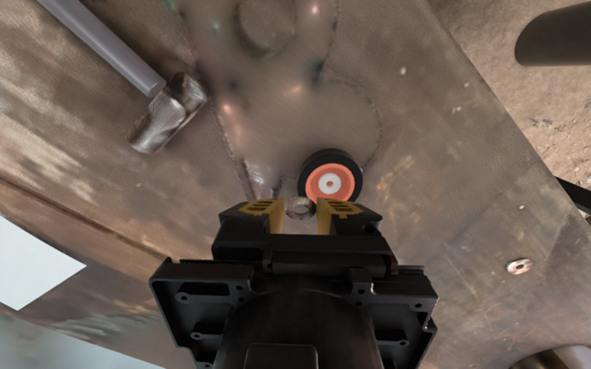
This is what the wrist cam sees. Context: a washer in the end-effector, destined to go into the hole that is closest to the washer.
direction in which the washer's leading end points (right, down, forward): [0.03, -0.65, 0.76]
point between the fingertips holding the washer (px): [300, 205]
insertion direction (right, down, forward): [0.03, -0.47, 0.88]
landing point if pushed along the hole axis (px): [300, 179]
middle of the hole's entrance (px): [330, 187]
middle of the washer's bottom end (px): [300, 208]
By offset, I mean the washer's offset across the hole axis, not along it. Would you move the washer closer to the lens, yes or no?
No
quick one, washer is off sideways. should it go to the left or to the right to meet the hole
to the right
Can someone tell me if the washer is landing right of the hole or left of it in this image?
It's landing left of it.
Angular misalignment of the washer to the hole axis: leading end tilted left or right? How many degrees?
2 degrees right
